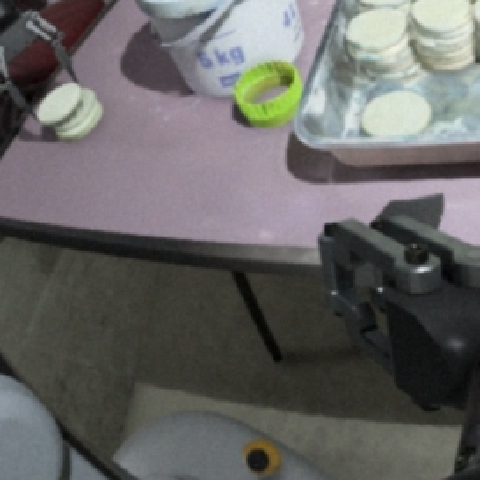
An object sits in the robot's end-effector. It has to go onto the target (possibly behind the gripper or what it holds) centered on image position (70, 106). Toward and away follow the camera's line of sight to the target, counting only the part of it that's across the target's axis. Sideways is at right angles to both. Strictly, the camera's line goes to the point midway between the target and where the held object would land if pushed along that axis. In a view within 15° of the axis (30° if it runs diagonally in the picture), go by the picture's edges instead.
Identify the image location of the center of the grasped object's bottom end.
[60, 105]
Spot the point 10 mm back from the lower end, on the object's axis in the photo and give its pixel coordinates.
[57, 100]
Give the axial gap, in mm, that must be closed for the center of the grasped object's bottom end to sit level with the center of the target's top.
Can't tell exactly from this far: about 0 to 42 mm. A closer look would settle it.
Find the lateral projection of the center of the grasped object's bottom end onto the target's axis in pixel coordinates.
[67, 101]
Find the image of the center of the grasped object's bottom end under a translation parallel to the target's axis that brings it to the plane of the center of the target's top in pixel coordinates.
[63, 110]
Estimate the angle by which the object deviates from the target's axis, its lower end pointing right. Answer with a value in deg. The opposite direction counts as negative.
2
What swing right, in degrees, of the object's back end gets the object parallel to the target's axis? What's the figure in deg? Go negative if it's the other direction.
2
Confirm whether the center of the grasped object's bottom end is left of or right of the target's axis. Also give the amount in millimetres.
Can't tell exactly from this view: probably between 14.0 mm left and 3.0 mm left. A closer look or another angle would help.
